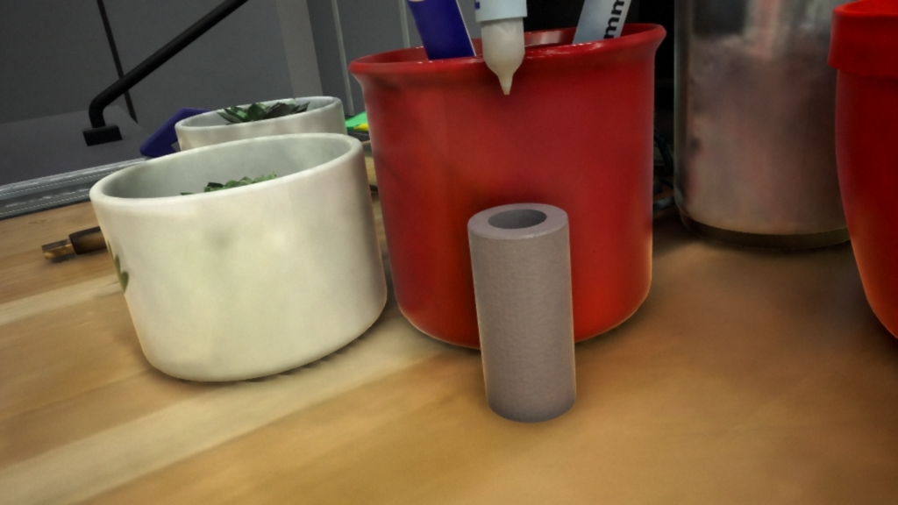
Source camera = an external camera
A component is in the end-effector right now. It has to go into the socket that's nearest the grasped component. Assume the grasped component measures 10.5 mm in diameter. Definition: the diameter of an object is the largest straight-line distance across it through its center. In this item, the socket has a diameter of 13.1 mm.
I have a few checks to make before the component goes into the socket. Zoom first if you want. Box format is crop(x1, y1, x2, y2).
crop(380, 0, 690, 310)
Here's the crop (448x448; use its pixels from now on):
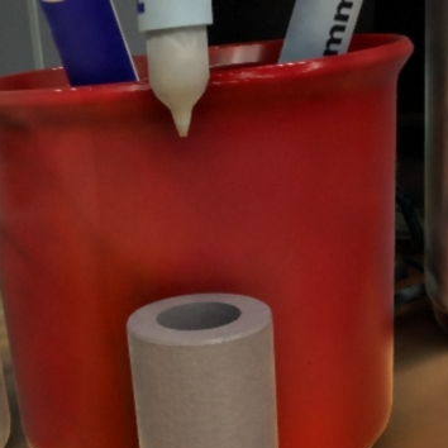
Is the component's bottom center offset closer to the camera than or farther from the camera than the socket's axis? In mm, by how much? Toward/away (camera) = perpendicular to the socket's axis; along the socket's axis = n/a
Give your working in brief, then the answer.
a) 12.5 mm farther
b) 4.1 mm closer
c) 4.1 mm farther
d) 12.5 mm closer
Bottom at (183, 136), socket at (198, 315)
Gap along the axis ≈ 26.6 mm
Pushed straight in, it lands at (196, 307)
Its miss has a component of 8.5 px farther from the camera
Scale that way ≈ 2.06 px/mm
Offset = 8.5 / 2.06 = 4.1 mm
=> c
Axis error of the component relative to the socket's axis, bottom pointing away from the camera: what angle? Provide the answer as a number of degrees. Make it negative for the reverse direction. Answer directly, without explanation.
-2
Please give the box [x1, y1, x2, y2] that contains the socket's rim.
[156, 301, 241, 330]
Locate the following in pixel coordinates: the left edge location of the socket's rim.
(155, 319)
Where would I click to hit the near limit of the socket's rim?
(199, 330)
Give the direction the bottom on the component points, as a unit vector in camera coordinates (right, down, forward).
[0.11, 0.94, 0.33]
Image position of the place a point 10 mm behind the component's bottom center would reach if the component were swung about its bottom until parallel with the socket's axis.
(178, 65)
